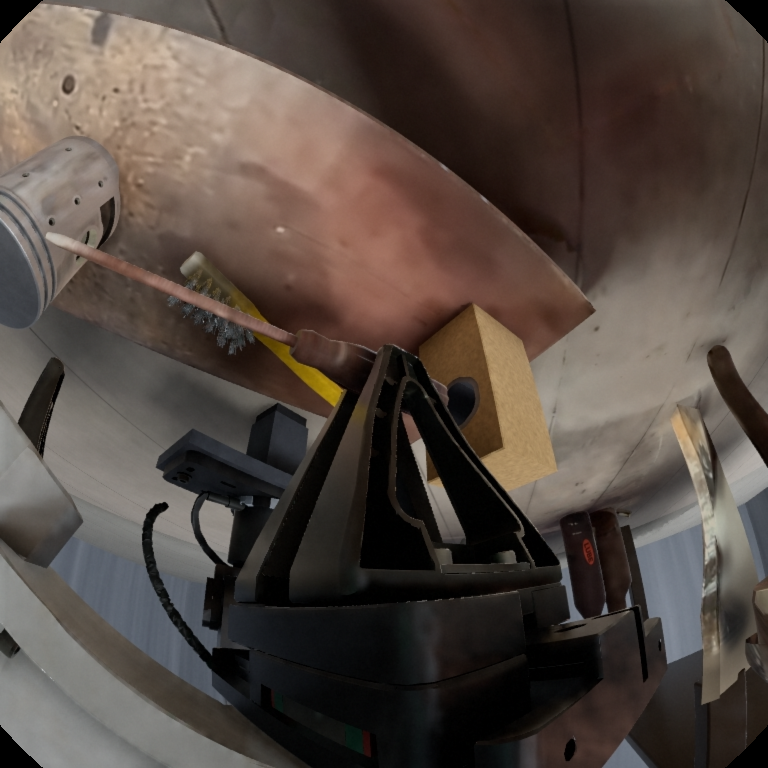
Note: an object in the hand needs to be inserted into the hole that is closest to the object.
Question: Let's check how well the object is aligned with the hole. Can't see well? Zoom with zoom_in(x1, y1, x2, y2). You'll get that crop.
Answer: zoom_in(360, 320, 590, 550)
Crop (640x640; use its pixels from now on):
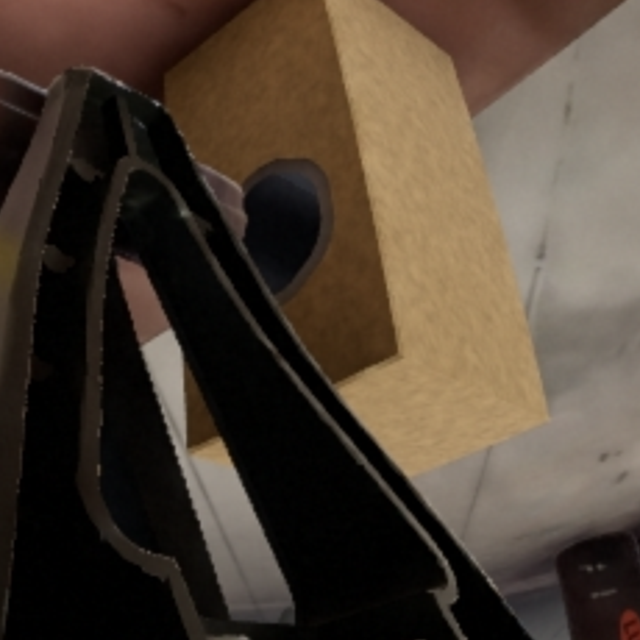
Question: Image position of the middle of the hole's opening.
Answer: (268, 234)
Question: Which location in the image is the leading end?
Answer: (218, 235)
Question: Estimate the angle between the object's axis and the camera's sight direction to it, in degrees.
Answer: 50.7
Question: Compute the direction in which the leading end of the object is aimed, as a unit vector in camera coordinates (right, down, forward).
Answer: [0.80, 0.34, 0.50]
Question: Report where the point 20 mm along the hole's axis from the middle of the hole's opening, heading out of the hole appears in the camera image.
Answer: (165, 183)
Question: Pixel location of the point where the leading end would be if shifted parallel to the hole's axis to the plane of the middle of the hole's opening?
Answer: (298, 273)
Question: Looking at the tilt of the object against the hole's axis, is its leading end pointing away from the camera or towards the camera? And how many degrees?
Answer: 1.3° away
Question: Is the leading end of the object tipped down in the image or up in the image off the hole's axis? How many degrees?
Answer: 1.4° up
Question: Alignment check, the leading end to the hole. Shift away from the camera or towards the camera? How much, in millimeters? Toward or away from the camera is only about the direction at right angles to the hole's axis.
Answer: 9.1 mm away
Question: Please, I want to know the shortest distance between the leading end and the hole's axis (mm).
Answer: 9.6
